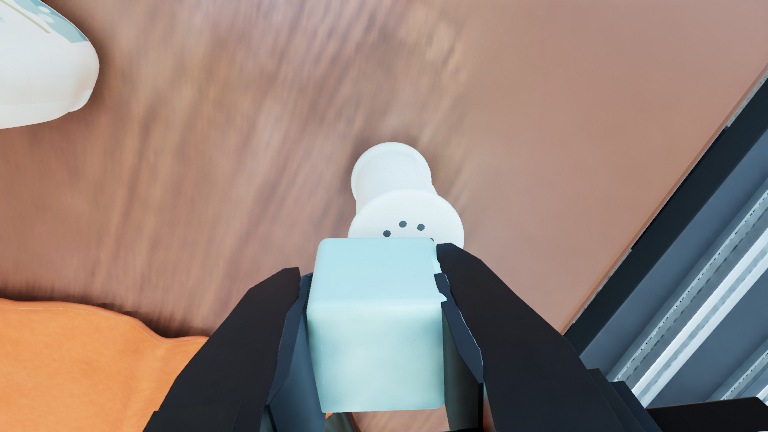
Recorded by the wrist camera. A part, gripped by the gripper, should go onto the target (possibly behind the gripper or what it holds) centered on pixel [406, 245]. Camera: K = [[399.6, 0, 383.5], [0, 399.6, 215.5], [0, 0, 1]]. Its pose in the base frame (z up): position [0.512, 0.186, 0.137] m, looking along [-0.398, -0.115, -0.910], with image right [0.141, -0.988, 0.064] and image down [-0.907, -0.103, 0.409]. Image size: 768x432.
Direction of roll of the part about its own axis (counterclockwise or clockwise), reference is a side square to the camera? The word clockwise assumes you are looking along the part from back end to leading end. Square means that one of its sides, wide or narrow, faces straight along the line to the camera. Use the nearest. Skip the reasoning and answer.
clockwise
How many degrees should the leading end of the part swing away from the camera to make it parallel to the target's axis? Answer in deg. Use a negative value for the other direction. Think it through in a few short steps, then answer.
If it were straight, the part would be seen about 34° from end-on
It's seen about 35° from end-on
Its back end leans 35 - 34 = 1° away from the camera, so its leading end points toward the camera
=> 1
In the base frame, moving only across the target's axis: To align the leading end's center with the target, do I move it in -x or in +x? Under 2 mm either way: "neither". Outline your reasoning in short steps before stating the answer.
Move right ≈ 8.5 mm, along [0.28, -0.96, 0.00]
Move away from the camera ≈ -2.4 mm, along [-0.96, -0.28, 0.00]
x: 8.5 × 0.28 + -2.4 × -0.96 = 4.7 mm
=> +x
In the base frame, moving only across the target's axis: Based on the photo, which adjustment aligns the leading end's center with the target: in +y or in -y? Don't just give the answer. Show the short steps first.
Move right ≈ 8.5 mm, along [0.28, -0.96, 0.00]
Move away from the camera ≈ -2.4 mm, along [-0.96, -0.28, 0.00]
y: 8.5 × -0.96 + -2.4 × -0.28 = -7.5 mm
=> -y
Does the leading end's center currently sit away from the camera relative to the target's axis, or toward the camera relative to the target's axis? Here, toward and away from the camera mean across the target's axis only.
away
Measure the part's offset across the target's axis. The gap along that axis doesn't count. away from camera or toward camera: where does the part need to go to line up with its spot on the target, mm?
toward camera, 2.4 mm
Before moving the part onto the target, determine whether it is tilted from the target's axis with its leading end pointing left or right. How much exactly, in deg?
1° right
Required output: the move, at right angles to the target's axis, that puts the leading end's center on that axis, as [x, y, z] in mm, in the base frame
[4.7, -7.5, 0.0]
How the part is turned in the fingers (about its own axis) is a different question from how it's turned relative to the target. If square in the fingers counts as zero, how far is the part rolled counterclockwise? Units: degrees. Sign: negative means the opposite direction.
-6
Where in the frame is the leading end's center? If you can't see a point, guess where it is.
(376, 282)
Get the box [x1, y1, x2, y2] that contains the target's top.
[347, 190, 465, 294]
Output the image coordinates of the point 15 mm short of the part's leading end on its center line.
(379, 326)
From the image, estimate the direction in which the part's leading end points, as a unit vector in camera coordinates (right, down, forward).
[-0.06, -0.43, 0.90]
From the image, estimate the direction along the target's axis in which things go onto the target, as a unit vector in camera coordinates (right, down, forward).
[-0.06, -0.41, 0.91]
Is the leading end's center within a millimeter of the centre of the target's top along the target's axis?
no
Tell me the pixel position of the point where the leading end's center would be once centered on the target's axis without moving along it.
(411, 267)
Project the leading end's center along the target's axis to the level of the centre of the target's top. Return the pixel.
(374, 258)
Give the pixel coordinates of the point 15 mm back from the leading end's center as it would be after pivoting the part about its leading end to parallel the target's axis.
(379, 325)
